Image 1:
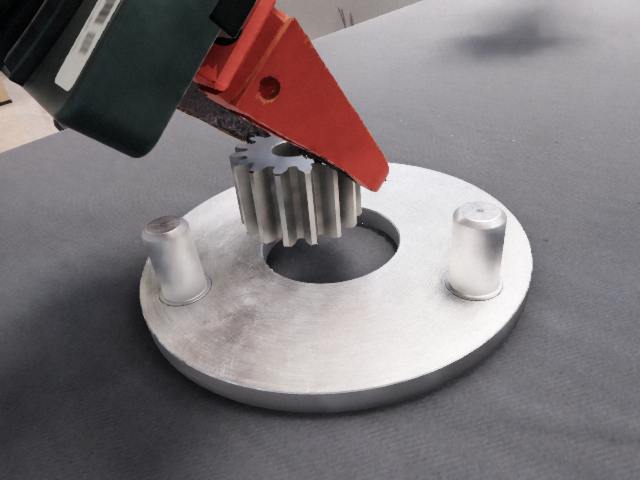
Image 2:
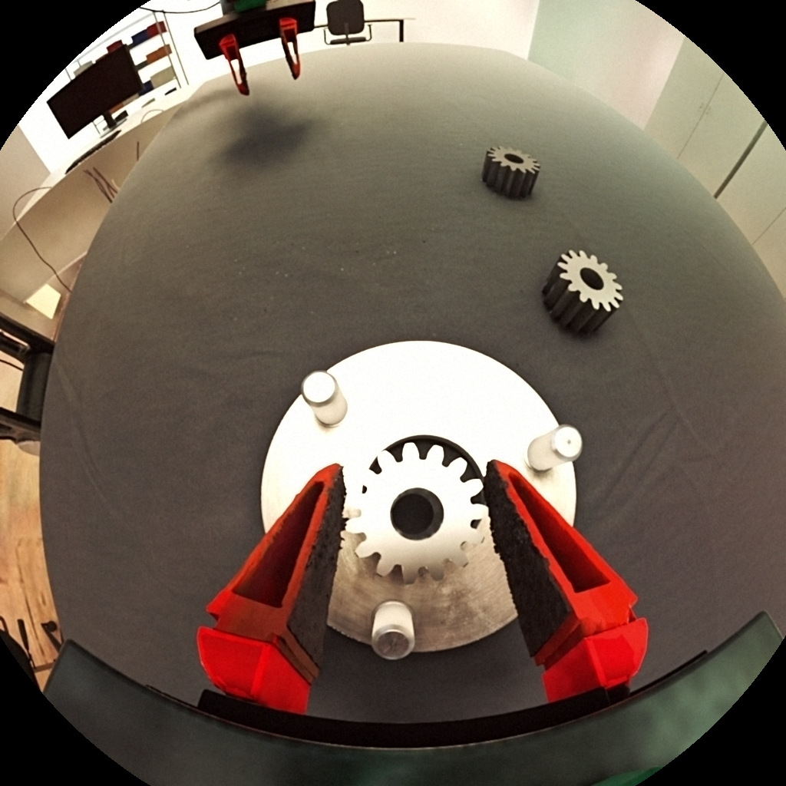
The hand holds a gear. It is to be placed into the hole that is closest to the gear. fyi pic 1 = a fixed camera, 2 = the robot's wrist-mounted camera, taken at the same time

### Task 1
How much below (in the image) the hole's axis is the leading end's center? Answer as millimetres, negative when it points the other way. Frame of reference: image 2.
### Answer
7.1
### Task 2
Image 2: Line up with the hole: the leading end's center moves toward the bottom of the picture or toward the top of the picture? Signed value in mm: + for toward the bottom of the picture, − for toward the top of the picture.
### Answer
-7.1
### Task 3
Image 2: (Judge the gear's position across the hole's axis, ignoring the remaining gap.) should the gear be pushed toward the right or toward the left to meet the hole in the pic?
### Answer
toward the right
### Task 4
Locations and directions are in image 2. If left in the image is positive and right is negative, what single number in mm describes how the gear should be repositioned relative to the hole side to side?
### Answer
-5.6 mm
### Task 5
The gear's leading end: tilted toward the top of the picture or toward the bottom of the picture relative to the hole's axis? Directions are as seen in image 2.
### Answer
down
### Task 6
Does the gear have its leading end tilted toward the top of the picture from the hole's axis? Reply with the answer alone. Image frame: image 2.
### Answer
no
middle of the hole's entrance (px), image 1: [329, 239]
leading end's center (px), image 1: [301, 215]
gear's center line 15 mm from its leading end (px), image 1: [297, 176]
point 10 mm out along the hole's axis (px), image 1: [327, 216]
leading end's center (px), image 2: [412, 514]
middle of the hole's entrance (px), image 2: [425, 495]
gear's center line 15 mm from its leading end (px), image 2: [415, 513]
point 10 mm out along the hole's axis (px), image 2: [427, 494]
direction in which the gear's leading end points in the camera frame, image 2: [0.01, 0.37, 0.93]
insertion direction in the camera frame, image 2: [0.01, 0.34, 0.94]
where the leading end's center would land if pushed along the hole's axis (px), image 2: [411, 513]
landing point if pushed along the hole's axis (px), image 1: [305, 241]
